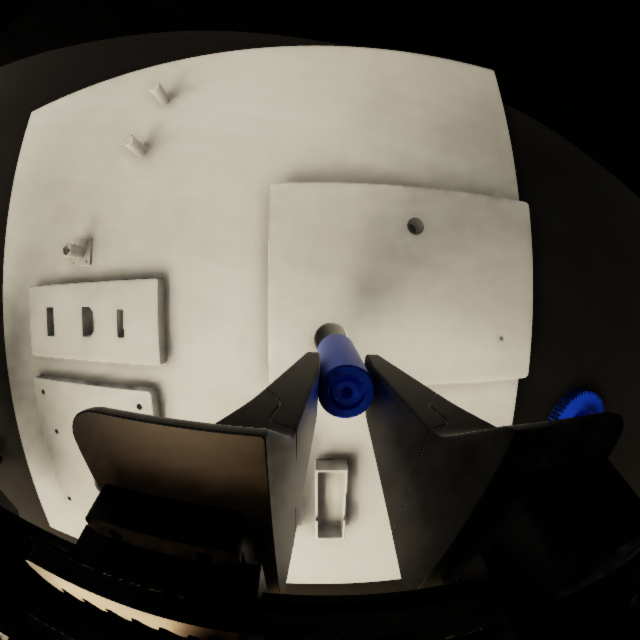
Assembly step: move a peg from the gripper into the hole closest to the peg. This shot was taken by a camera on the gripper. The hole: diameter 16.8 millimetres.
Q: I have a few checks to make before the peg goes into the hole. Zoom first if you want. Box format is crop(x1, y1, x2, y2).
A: crop(280, 290, 400, 410)
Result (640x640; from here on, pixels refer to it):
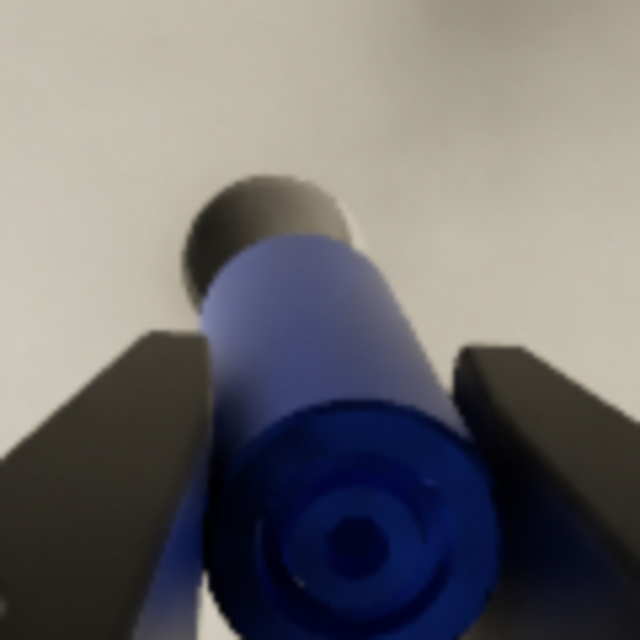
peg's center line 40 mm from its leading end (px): (342, 495)
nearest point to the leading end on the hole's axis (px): (285, 302)

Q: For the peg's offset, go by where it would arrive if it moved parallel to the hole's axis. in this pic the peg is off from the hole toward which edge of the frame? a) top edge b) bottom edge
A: b

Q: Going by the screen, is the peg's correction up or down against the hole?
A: The correction is up on the screen.
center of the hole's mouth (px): (273, 264)
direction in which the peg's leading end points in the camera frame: [-0.01, -0.14, 0.99]

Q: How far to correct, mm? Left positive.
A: 1.1 mm

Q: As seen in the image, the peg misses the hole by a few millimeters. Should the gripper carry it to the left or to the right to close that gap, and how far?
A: To the left, 1.1 mm

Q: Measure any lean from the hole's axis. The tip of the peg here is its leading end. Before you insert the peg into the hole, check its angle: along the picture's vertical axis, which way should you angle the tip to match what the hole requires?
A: Down

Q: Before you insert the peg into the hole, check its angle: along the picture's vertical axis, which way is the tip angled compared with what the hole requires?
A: Up
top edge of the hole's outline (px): (274, 173)
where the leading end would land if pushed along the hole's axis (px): (285, 289)
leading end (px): (299, 331)

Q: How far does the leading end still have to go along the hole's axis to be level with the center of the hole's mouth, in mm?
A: Unclear from nearly end-on: roughly 19 to 36 mm. A look from the side would settle it.
